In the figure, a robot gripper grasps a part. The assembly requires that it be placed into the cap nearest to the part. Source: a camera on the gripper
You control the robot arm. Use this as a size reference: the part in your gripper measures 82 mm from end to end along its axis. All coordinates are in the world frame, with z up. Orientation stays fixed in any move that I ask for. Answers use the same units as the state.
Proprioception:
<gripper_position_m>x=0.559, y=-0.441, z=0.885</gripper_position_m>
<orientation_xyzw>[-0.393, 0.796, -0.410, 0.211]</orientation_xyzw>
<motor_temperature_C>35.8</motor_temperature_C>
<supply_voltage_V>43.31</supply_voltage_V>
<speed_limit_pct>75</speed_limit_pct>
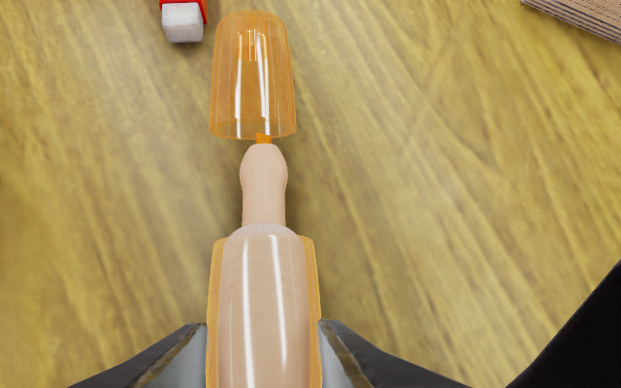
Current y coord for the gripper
-0.441 m
